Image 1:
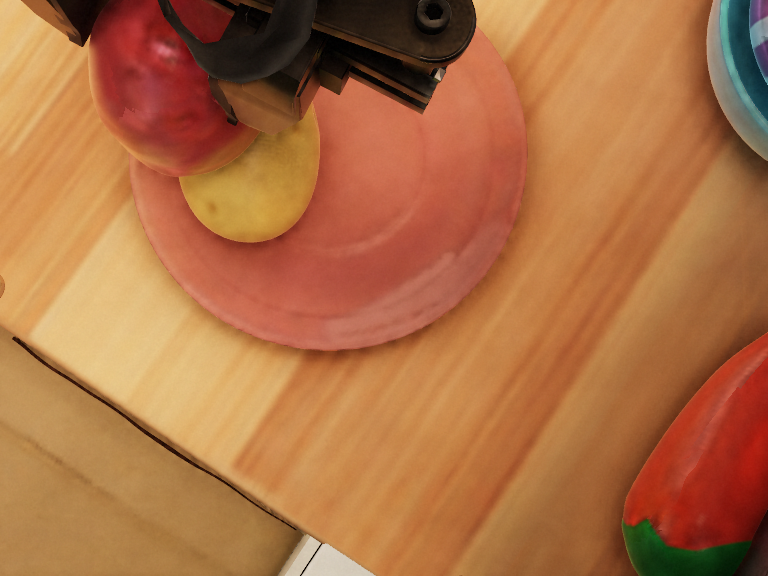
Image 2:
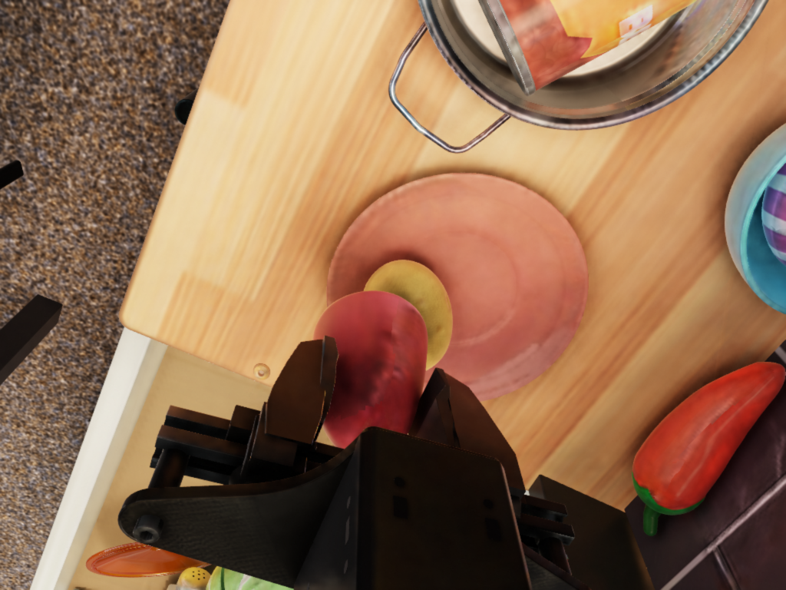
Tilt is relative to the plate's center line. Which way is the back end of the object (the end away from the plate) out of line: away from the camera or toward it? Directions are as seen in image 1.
Toward it
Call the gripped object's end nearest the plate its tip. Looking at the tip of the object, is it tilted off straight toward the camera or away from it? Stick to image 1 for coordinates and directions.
Away
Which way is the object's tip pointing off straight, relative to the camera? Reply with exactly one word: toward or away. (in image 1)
away
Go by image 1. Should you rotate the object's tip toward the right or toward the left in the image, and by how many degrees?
Toward the left, 3°
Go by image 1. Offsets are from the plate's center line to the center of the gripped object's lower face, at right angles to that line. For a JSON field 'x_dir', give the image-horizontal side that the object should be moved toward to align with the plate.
right
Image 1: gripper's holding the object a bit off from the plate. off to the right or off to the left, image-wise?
to the left
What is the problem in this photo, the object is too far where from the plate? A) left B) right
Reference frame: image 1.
A
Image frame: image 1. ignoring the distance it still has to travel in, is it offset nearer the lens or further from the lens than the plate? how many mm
further from the lens, 12.0 mm
